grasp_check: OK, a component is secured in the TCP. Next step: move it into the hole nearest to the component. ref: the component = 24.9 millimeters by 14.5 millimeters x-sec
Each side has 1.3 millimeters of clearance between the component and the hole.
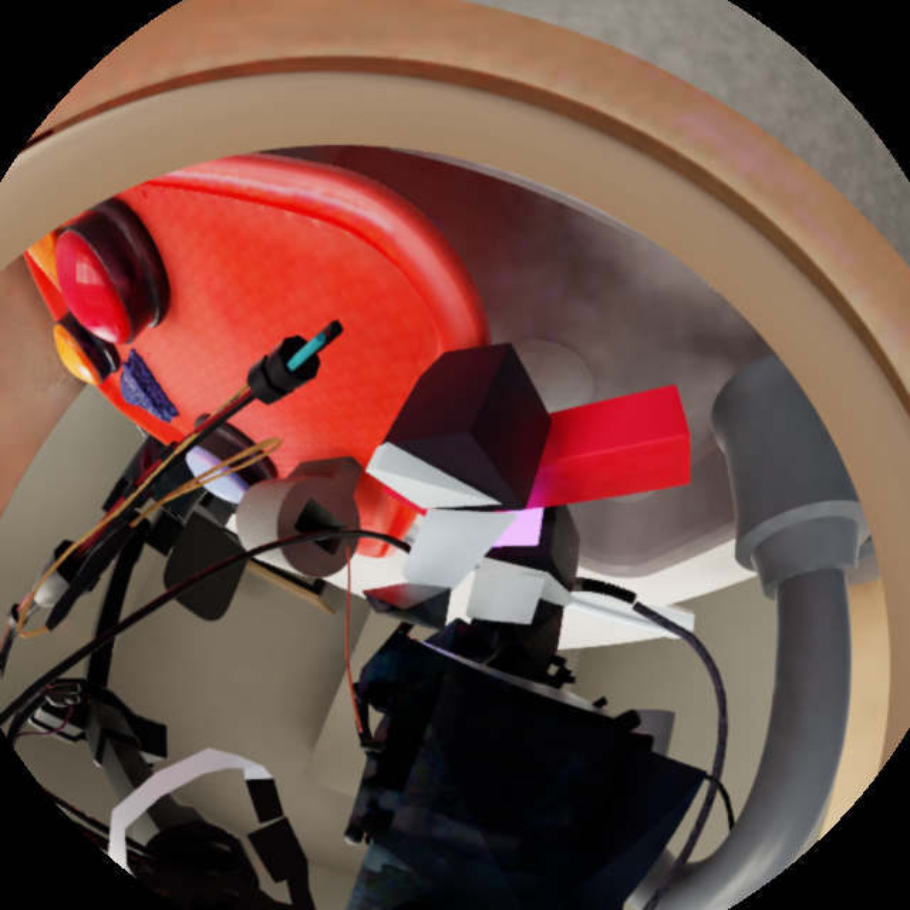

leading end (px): (411, 487)
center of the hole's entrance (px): (321, 527)
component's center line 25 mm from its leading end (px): (477, 476)
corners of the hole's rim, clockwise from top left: (310, 496), (348, 527), (333, 556), (293, 527)
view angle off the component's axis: 51.1°
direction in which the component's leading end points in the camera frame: [-0.84, 0.18, 0.52]
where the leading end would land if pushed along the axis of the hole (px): (302, 490)
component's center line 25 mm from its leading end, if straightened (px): (475, 485)

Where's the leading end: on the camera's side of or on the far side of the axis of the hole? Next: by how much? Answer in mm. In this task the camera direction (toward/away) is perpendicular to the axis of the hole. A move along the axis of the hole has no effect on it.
12.0 mm to the camera's side

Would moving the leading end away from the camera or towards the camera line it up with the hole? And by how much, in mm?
12.0 mm away

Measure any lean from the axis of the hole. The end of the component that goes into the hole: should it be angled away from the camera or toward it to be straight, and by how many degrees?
Away from the camera, 3.3°

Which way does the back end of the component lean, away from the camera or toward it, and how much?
Away from the camera, 3.3 degrees.

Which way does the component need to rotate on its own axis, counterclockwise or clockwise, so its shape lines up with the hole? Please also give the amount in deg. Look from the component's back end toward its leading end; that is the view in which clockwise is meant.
10.9° clockwise
